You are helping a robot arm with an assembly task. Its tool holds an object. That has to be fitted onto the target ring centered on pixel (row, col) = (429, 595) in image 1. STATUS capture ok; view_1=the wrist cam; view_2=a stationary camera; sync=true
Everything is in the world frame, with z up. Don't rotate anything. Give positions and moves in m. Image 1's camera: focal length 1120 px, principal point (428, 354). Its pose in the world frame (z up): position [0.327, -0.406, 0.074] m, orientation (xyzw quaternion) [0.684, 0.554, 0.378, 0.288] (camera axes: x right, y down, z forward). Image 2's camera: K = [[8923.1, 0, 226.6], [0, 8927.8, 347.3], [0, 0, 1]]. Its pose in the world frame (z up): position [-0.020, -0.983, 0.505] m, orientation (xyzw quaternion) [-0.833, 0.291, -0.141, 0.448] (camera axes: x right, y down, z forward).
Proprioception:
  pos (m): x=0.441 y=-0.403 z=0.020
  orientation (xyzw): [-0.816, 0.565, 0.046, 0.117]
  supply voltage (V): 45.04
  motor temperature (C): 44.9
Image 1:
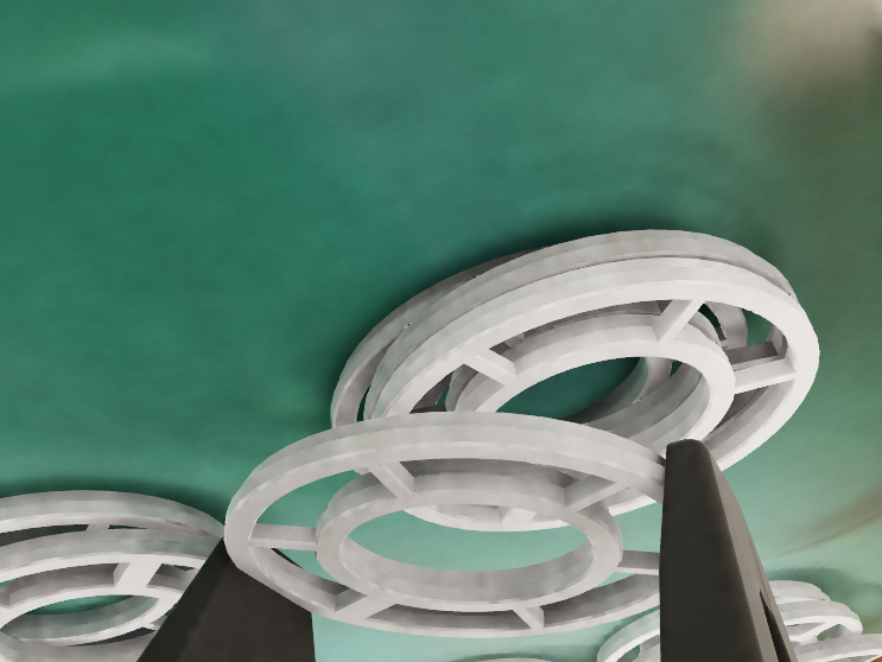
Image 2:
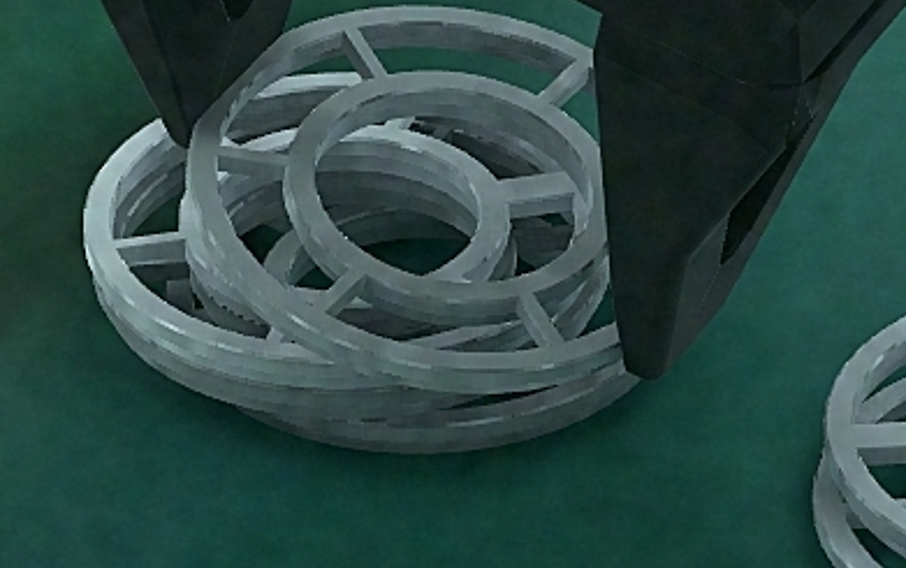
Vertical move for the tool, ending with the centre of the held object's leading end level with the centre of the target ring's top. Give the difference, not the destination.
x=0.000 y=0.000 z=-0.008
